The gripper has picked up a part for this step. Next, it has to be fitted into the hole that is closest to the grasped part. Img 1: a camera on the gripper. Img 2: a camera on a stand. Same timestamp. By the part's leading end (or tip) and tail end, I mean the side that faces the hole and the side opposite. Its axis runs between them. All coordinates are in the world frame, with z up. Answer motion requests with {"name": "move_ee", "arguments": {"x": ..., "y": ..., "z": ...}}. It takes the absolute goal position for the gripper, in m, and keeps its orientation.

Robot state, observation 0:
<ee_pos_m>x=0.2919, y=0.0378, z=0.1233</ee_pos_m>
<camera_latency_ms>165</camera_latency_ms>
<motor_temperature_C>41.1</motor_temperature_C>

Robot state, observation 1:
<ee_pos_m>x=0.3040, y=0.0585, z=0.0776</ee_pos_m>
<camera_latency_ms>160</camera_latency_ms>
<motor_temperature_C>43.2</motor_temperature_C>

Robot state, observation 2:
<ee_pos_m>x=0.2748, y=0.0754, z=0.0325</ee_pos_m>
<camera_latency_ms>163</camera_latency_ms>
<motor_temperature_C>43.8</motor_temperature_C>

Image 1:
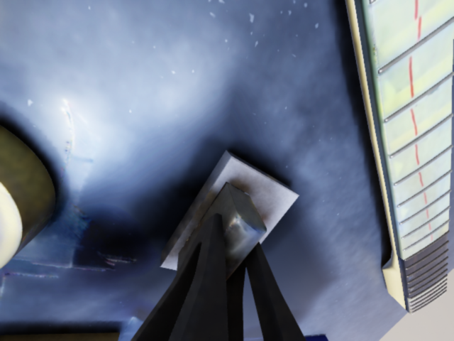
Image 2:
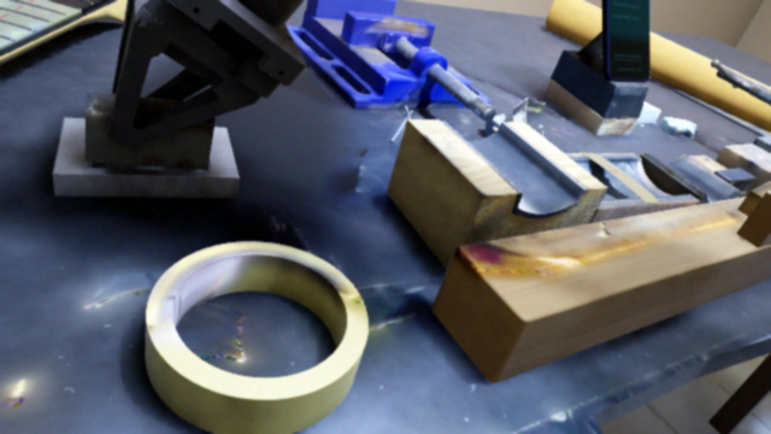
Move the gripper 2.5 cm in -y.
{"name": "move_ee", "arguments": {"x": 0.2748, "y": 0.0504, "z": 0.0325}}
